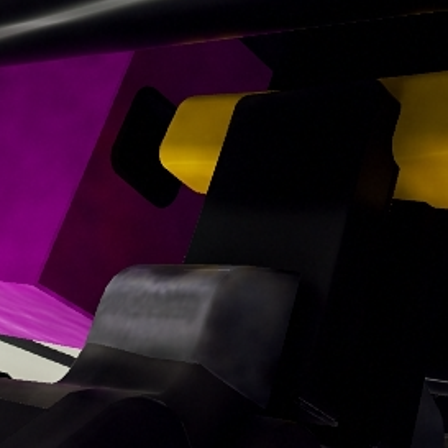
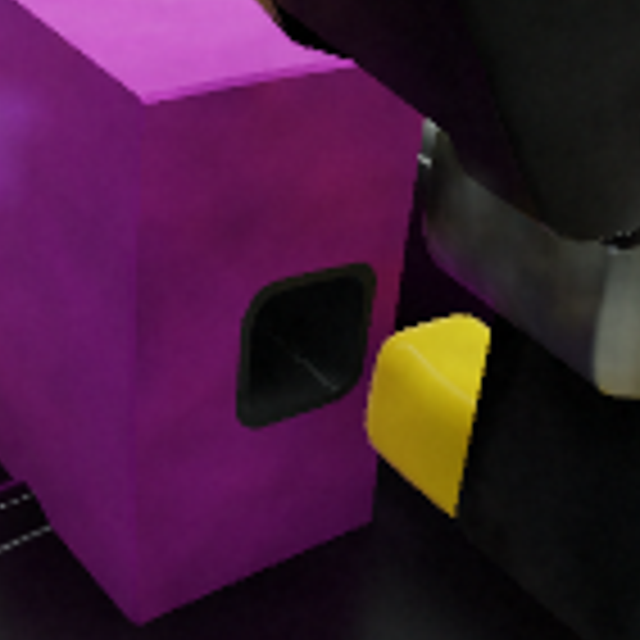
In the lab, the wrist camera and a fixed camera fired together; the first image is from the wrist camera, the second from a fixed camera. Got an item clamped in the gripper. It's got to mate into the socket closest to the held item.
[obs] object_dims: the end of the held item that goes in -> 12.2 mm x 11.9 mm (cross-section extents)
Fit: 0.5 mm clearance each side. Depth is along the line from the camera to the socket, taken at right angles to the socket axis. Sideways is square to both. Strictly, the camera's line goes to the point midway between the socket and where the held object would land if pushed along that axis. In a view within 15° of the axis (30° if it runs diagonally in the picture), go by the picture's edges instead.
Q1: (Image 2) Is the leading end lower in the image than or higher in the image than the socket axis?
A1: higher
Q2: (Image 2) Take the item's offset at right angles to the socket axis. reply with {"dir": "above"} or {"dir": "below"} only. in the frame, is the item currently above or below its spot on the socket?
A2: {"dir": "above"}
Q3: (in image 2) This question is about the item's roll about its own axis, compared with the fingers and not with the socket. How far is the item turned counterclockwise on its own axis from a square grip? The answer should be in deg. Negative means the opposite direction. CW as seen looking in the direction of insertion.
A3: -1.7
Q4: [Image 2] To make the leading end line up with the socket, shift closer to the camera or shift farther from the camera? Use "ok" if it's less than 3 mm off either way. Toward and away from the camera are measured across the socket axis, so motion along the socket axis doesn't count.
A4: ok
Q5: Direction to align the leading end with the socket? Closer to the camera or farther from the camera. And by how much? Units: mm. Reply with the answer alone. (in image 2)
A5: 1.0 mm closer
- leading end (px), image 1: (182,147)
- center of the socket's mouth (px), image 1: (155,147)
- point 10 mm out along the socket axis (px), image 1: (203,145)
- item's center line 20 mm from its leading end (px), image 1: (293,142)
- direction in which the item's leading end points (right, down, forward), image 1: [-0.70, 0.06, 0.71]
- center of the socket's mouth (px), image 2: (306,345)
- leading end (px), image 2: (404,365)
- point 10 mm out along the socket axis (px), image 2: (371,399)
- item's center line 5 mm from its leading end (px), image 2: (439,393)
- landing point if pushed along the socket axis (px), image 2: (339,314)
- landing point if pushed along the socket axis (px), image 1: (135,148)
